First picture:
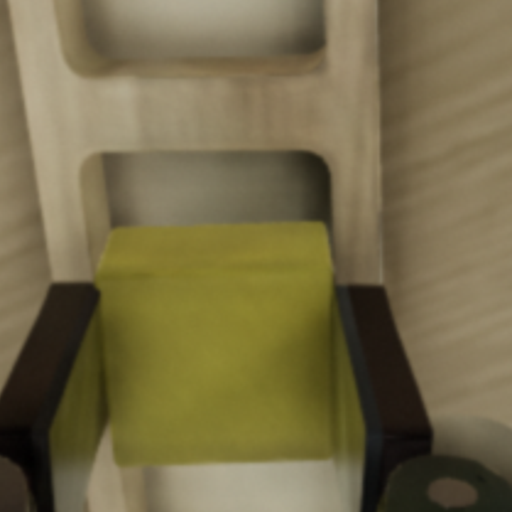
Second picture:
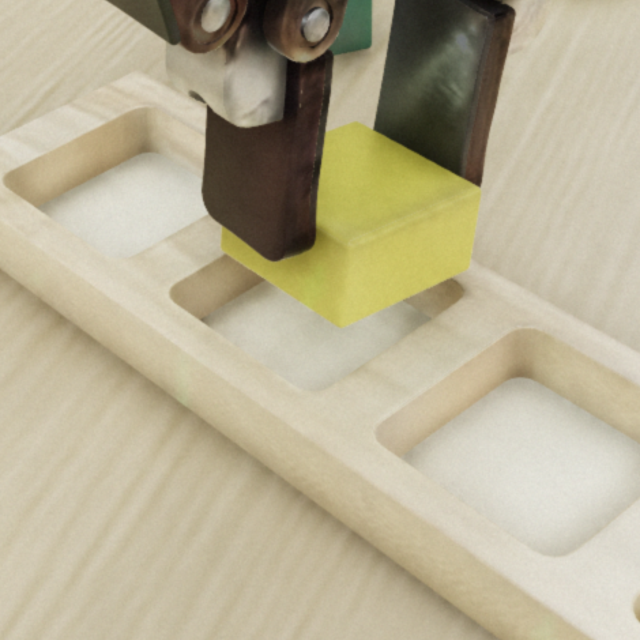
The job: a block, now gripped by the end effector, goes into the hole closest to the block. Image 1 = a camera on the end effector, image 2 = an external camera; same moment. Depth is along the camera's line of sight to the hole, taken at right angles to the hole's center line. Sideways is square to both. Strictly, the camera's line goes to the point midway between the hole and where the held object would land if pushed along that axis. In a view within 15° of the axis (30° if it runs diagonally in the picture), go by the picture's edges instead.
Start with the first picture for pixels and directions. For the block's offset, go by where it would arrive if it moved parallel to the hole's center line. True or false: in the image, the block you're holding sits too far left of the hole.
False
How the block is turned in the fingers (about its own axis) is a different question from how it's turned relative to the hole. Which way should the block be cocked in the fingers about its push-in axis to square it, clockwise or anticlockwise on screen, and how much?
clockwise, 3°
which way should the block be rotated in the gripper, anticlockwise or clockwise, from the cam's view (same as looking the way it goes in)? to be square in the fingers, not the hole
clockwise
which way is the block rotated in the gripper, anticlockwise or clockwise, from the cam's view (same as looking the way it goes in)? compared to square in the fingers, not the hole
anticlockwise
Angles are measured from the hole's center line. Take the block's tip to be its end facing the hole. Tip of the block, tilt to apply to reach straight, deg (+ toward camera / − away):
4°
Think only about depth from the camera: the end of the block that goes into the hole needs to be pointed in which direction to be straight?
Toward the camera
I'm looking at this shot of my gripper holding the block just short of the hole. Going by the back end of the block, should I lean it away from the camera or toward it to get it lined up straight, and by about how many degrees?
Away from the camera, 4°
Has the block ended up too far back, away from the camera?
Yes
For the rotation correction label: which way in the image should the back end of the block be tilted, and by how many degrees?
Left, 7°
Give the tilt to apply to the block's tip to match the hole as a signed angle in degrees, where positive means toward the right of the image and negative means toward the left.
+7°
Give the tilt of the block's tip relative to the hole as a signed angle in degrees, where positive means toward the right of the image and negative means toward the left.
-7°
